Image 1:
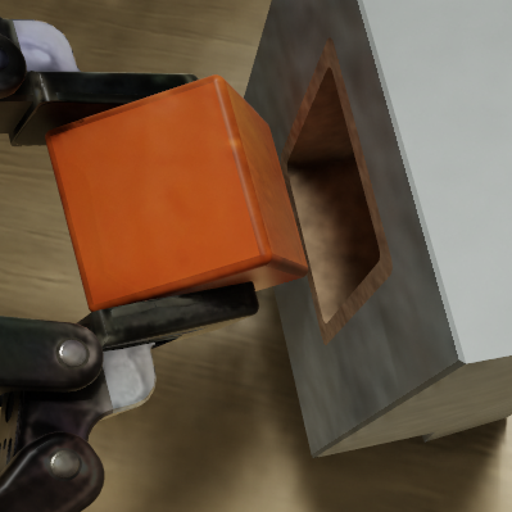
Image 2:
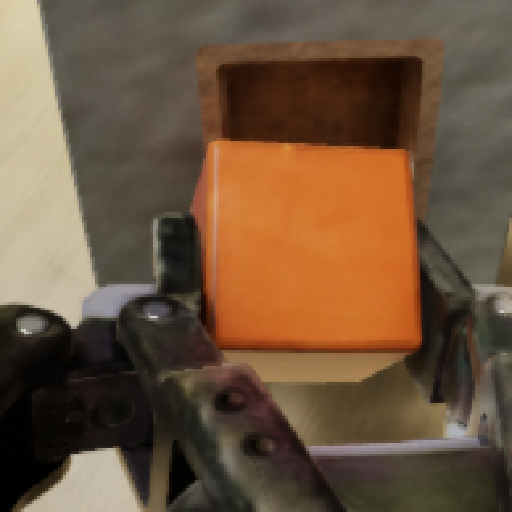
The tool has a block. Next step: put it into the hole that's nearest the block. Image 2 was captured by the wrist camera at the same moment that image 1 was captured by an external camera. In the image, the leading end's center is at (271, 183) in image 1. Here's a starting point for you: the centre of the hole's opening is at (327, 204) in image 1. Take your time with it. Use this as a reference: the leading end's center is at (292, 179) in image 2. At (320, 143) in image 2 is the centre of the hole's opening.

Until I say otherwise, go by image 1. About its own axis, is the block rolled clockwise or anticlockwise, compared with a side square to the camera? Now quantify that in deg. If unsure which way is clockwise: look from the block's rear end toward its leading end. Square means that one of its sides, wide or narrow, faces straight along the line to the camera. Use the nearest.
13.6 degrees anticlockwise
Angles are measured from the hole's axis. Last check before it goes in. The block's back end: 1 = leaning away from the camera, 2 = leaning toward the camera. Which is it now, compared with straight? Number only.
1
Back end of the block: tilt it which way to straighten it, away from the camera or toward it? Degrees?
Toward the camera, 25.7°
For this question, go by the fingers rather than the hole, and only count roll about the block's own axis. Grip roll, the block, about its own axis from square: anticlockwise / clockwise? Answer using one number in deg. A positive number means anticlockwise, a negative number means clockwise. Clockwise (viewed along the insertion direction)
-1.0
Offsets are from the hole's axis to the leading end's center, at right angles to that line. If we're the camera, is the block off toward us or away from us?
away from us
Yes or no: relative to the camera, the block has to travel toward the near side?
Yes
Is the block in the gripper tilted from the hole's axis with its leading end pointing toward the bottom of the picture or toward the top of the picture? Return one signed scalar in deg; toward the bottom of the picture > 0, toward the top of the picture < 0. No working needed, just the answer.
-10.8
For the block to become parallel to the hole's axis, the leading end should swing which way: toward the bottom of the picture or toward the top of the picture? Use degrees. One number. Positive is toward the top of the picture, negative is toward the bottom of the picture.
-10.8
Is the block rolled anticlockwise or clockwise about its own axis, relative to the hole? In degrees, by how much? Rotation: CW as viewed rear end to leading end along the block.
11.3 degrees clockwise
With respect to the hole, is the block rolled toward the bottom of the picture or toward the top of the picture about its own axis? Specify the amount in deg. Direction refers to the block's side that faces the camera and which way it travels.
11.3 degrees down
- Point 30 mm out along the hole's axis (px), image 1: (191, 219)
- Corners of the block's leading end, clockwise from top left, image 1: (221, 69), (269, 121), (311, 275), (273, 262)
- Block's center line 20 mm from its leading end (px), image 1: (186, 209)
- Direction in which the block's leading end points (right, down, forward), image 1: [0.95, -0.27, -0.15]
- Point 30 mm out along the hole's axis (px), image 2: (328, 241)
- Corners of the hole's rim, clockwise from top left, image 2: (216, 63), (424, 55), (408, 212), (227, 218)
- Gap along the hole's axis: 11 mm
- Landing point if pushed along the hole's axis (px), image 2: (290, 145)
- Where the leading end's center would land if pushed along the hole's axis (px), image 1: (320, 178)
